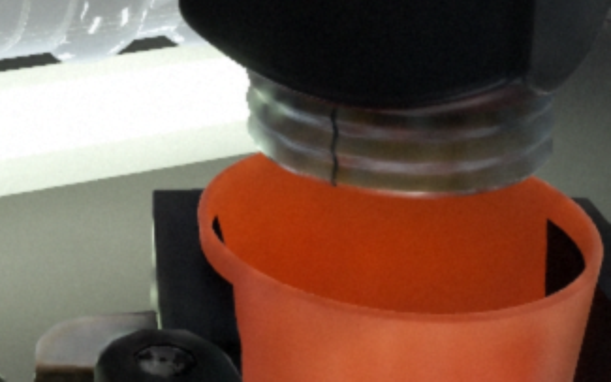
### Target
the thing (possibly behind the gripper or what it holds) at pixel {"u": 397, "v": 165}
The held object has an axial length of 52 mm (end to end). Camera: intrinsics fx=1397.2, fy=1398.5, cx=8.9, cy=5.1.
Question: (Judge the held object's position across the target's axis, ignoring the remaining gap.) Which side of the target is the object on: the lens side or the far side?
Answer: the lens side
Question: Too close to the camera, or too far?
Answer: Too close.
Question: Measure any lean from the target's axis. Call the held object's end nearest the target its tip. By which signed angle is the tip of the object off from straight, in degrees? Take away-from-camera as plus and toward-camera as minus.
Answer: -2°
